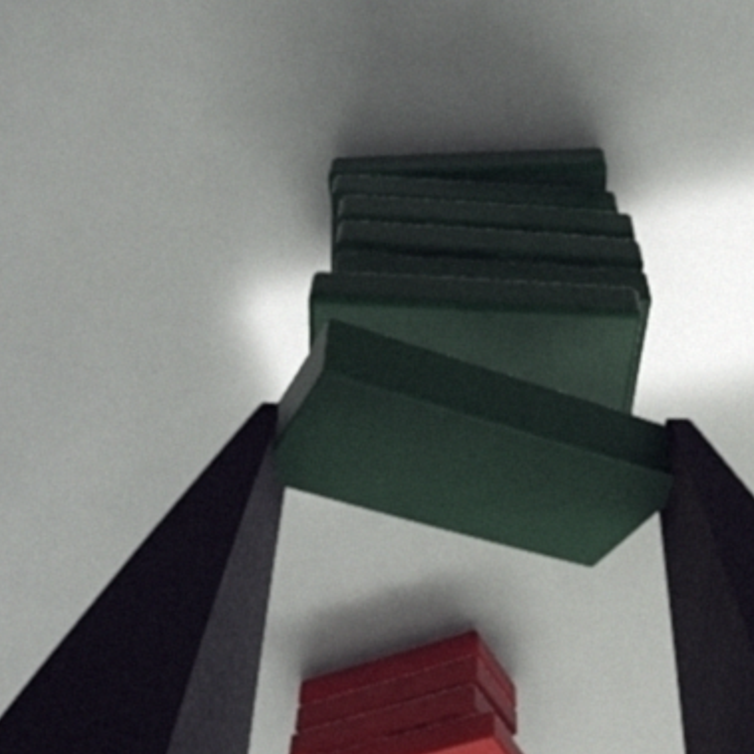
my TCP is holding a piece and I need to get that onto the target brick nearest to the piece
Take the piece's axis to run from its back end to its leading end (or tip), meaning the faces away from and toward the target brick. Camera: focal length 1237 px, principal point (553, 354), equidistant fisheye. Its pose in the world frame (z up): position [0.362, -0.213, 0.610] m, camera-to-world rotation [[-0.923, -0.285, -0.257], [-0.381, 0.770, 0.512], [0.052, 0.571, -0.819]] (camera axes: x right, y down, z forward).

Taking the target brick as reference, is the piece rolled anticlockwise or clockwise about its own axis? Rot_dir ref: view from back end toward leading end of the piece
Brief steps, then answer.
Across its leading end, its midline runs from (293, 374) to (637, 477)
Matched to the target brick, that would run from (282, 420) to (664, 437)
So it's rolled about 23° clockwise
=> clockwise
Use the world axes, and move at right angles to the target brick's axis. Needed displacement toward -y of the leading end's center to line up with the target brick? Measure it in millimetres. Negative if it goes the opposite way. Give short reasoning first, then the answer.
Move to the right ≈ -0.4 mm, along [-0.94, -0.34, 0.00]
Move further from the camera ≈ 9.2 mm, along [-0.34, 0.94, 0.00]
y: -0.4 × -0.34 + 9.2 × 0.94 = 8.8 mm
=> -8.8
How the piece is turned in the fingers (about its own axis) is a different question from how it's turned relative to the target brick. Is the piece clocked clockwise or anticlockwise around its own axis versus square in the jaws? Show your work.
Across its leading end, its midline runs from (293, 374) to (637, 477)
Square in the fingers, that would run from (282, 422) to (664, 435)
So it's rolled about 24° clockwise
=> clockwise
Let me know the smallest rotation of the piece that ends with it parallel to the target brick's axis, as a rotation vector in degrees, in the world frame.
[15, 5, 0]
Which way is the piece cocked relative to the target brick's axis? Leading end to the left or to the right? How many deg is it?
1° right
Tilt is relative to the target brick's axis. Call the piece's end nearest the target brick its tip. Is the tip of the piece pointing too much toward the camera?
Yes
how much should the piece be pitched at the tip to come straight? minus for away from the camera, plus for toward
-16°
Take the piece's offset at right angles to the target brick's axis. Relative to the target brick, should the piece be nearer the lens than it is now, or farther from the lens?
Farther
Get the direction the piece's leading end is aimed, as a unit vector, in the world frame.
[0.08, -0.26, -0.96]
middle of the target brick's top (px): (470, 374)
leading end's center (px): (474, 429)
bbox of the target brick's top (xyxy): [304, 294, 645, 447]
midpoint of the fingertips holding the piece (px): (474, 434)
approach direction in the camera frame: [-0.05, -0.57, 0.82]
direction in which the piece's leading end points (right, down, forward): [-0.03, -0.78, 0.63]
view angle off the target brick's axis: 36°
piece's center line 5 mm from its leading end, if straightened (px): (474, 458)
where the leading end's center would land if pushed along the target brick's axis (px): (474, 314)
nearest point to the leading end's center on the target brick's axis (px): (470, 492)
